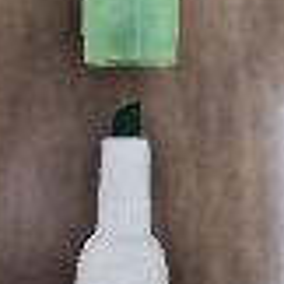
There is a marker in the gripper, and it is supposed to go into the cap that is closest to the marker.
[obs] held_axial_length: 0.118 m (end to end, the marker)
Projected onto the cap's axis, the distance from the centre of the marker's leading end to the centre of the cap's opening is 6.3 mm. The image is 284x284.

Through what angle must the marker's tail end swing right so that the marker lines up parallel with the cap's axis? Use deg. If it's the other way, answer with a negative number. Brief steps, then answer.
Leading end at [131, 100]
20 mm back along its center line: [128, 214]
If it were straight, that would be at [129, 214]
The difference has a component of 1.3 px left
At about 5.67 px/mm, that's 1.3 / 5.67 = 0.2 mm
Its tail end leans asin(0.2 / 20) = 1° that way, so its leading end points right
Answer: 1
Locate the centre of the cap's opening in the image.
[129, 63]
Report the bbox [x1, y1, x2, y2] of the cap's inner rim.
[102, 60, 157, 65]
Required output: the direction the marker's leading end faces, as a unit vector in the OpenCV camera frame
[0.03, -1.00, -0.08]
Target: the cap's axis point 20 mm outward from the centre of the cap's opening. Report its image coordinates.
[128, 179]
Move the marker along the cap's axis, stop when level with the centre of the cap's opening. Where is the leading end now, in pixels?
[132, 64]
